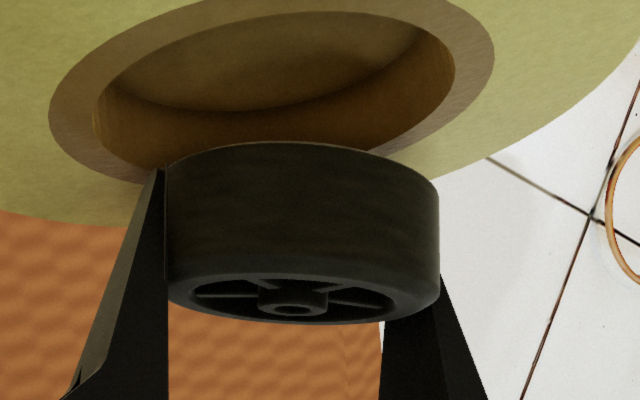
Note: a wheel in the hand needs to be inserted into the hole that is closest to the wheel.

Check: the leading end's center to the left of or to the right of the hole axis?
Right

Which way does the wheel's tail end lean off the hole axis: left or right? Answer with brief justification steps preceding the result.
Leading end at (299,182)
10 mm back along its center line: (295,248)
If it were straight, that would be at (310,247)
The difference has a component of 14.9 px left
At about 6.95 px/mm, that's 14.9 / 6.95 = 2.1 mm
Its tail end leans asin(2.1 / 10) = 12° that way, so its leading end points right
=> Left

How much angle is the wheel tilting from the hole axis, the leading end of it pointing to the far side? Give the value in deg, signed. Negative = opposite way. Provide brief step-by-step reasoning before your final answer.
If it were straight, the wheel would be seen about 71° from end-on
It's seen about 70° from end-on
Its tail end leans 71 - 70 = 1° to the near side, so its leading end points to the far side
=> 1

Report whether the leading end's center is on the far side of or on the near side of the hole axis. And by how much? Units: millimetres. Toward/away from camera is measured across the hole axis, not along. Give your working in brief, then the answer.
Leading end at (299,182), hole at (278,112)
Gap along the axis ≈ 3.5 mm
Pushed straight in, it lands at (295,161)
Its miss has a component of 50.8 px to the far side
Scale that way ≈ 2.8 px/mm
Offset = 50.8 / 2.8 = 18.1 mm
=> Far side, 18.1 mm
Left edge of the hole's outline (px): (100,142)
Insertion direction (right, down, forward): [-0.17, -0.94, 0.30]
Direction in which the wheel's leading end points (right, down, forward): [0.04, -0.94, 0.33]
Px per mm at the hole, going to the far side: 3.3
